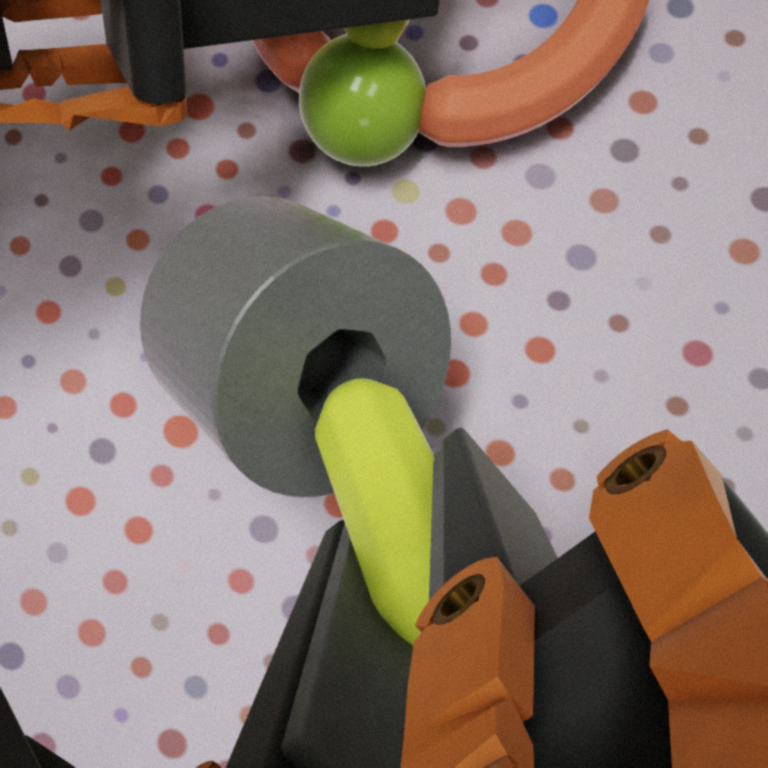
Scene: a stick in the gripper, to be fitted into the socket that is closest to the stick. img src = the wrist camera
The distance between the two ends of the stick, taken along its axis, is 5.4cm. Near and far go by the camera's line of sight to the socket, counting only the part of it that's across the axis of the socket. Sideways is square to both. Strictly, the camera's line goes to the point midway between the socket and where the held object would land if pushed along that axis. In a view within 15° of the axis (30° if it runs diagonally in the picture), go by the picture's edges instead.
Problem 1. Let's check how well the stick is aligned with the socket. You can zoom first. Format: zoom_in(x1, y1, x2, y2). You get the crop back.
zoom_in(240, 270, 620, 650)
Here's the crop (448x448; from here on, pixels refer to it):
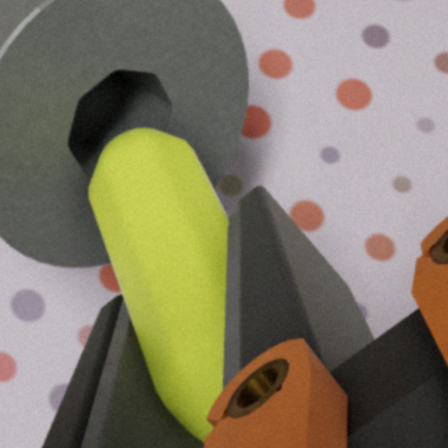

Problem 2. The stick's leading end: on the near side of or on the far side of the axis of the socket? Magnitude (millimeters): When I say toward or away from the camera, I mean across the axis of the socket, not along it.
3.9 mm to the far side

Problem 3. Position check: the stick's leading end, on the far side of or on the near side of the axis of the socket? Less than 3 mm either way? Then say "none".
far side

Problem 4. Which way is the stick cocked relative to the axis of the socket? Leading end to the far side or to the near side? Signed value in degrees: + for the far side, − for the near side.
4

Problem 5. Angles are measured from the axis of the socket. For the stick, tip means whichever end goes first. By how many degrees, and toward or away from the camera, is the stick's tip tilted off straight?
4 degrees, away from the camera.

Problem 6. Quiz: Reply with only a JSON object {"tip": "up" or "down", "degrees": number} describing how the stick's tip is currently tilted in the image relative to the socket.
{"tip": "up", "degrees": 19}

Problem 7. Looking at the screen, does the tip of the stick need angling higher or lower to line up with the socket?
Lower
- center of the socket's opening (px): (121, 125)
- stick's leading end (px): (135, 157)
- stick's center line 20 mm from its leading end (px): (170, 238)
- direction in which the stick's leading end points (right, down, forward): [-0.28, -0.59, 0.76]
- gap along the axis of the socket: 2.9 mm
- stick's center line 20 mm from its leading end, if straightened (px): (205, 209)
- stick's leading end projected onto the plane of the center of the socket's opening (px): (126, 150)
